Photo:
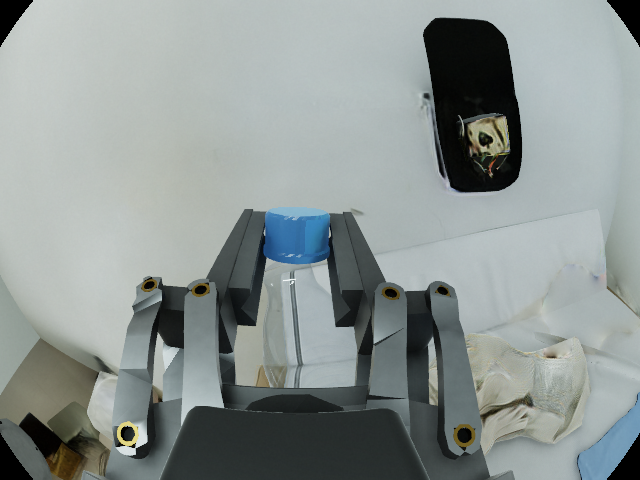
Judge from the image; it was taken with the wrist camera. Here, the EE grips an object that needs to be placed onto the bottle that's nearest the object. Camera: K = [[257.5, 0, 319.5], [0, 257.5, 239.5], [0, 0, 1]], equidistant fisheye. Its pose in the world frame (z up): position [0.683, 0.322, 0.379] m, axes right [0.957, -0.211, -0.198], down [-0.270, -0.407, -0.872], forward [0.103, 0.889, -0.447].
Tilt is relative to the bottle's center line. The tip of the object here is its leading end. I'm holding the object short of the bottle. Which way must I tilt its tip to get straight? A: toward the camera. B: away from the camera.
B

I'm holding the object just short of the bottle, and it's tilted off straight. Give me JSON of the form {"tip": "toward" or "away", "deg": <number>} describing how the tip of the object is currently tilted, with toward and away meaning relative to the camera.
{"tip": "toward", "deg": 8}

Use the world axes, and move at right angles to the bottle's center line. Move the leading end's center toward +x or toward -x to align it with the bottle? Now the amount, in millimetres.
-x, 7.4 mm

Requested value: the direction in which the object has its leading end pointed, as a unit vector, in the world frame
[-0.28, -0.15, -0.95]

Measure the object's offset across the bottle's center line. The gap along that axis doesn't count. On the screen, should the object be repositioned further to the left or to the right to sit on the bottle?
It should be repositioned further to the left.

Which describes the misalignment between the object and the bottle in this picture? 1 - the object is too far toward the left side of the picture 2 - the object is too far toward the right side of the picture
2

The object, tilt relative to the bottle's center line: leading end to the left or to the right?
Left

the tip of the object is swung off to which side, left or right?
left

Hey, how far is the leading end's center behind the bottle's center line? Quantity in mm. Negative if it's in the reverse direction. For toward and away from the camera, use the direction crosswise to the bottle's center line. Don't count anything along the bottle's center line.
0.2

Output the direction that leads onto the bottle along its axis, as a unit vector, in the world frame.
[0.00, 0.00, -1.00]
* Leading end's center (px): (296, 252)
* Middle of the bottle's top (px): (286, 270)
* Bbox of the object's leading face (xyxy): [263, 243, 329, 264]
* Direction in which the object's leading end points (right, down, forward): [-0.05, 0.96, 0.26]
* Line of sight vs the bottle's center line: 59 degrees
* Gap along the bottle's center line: 8.1 mm
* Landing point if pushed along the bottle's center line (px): (300, 266)
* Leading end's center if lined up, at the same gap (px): (282, 257)
